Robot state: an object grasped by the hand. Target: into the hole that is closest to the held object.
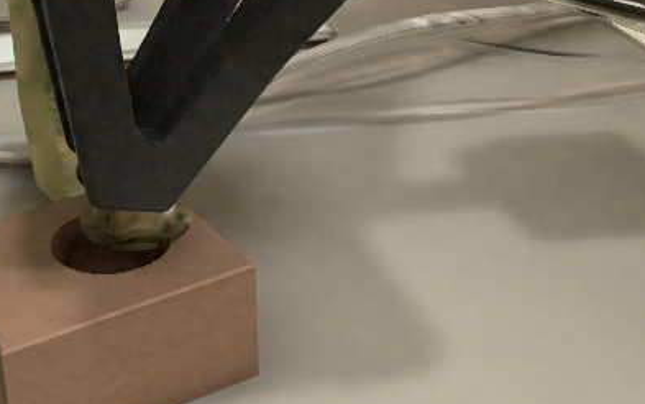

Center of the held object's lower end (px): (135, 220)
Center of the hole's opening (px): (111, 239)
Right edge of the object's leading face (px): (191, 216)
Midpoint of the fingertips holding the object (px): (115, 180)
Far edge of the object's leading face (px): (132, 193)
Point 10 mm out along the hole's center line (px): (106, 192)
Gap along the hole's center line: 3 mm
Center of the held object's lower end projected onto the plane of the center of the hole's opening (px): (136, 233)
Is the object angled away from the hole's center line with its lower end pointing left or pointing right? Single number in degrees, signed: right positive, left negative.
-1
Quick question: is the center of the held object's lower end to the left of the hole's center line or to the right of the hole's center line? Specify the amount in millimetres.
Right, 5 mm
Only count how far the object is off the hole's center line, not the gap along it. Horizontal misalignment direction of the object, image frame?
right
